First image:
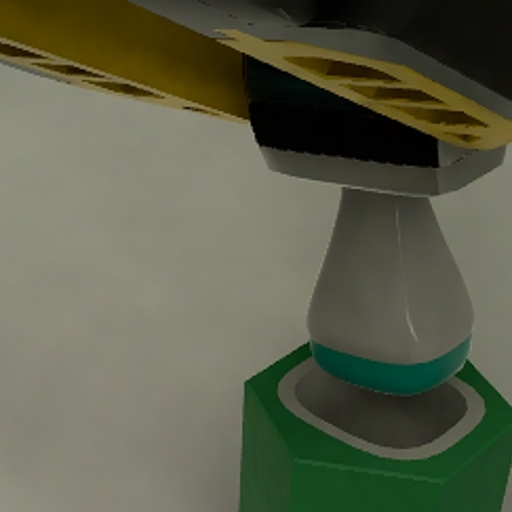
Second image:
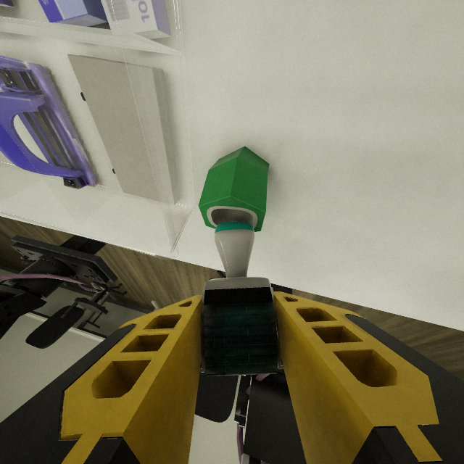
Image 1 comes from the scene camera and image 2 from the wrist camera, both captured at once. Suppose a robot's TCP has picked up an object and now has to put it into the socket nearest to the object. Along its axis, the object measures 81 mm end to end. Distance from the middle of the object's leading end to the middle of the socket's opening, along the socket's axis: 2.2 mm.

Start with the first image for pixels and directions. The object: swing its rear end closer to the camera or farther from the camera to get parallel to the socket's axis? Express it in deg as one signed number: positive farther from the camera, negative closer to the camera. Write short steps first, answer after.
If it were straight, the object would be seen about 57° from end-on
It's seen about 62° from end-on
Its rear end leans 62 - 57 = 5° farther from the camera, so its leading end points closer to the camera
Final answer: -5
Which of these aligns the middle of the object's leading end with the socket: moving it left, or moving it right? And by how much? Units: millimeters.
Left, 1.3 mm
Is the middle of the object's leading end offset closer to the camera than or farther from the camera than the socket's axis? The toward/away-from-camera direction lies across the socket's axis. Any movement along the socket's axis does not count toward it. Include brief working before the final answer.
The first image: leading end at (390, 371), socket at (379, 397)
The second image: leading end at (234, 226), socket at (232, 219)
Let g be the gap along the axis, d the offset away from the first image's camera, and s the offset to the right in the first image
s ≈ 1.3 mm
In the first image it looks 4.8 mm out along the axis: 0.82 g + 0.57 d = 4.8
In the second image it looks 2.1 mm across the axis (right is positive): 0.61 d - 0.79 s = 2.1
Solving: g = 2.3 mm, d = 5.1 mm
Final answer: Farther
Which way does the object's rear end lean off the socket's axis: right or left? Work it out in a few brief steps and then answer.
Leading end at (390, 371)
30 mm back along its center line: (384, 215)
If it were straight, that would be at (411, 221)
The difference has a component of 28.2 px left
At about 6.15 px/mm, that's 28.2 / 6.15 = 4.6 mm
Its rear end leans asin(4.6 / 30) = 9° that way, so its leading end points right
Final answer: Left
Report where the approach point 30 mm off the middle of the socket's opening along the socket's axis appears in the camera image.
(399, 247)
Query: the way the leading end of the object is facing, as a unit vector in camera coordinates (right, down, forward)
[0.15, 0.85, 0.50]
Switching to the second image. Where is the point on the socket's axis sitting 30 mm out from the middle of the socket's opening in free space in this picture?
(225, 261)
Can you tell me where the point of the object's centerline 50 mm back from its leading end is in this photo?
(238, 303)
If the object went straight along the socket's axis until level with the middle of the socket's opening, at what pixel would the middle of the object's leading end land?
(234, 223)
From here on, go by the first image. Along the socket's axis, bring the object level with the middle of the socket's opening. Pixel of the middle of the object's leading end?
(389, 382)
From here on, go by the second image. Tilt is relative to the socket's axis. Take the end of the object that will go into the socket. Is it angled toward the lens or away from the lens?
Away from the lens
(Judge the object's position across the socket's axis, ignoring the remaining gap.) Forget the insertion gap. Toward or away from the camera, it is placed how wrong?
Too far away from the camera
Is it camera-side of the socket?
No.
